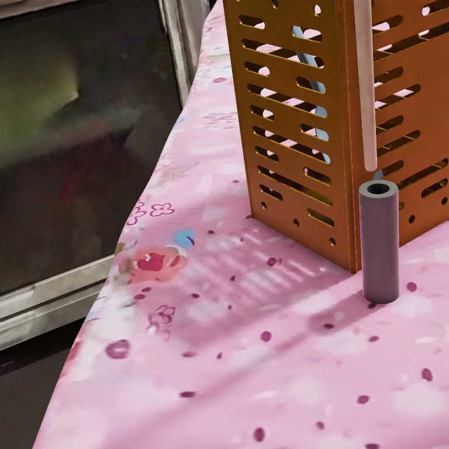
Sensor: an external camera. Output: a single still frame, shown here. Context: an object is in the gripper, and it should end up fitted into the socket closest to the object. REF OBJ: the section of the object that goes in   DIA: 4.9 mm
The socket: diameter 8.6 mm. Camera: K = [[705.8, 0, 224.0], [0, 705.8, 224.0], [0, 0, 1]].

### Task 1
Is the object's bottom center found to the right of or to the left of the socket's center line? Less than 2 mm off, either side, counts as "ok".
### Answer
Left
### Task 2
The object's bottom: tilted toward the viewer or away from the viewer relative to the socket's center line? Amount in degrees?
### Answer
Away, 4°
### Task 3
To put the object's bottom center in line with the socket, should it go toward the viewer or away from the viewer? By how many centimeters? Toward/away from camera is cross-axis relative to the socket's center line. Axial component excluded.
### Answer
Away, 0.26 cm
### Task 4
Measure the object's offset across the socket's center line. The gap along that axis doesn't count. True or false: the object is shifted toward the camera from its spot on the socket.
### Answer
True
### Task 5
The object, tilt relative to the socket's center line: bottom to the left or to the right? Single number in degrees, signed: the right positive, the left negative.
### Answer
1
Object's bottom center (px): [371, 169]
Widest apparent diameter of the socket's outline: 23 px
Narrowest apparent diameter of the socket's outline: 11 px
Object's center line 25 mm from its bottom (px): [368, 109]
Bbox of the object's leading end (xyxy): [365, 166, 377, 172]
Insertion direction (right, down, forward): [0.13, 0.85, 0.50]
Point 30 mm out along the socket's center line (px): [376, 116]
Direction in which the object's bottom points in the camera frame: [0.16, 0.81, 0.56]
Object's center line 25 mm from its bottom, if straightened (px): [369, 107]
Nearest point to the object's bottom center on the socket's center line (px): [377, 166]
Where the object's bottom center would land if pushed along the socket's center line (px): [371, 192]
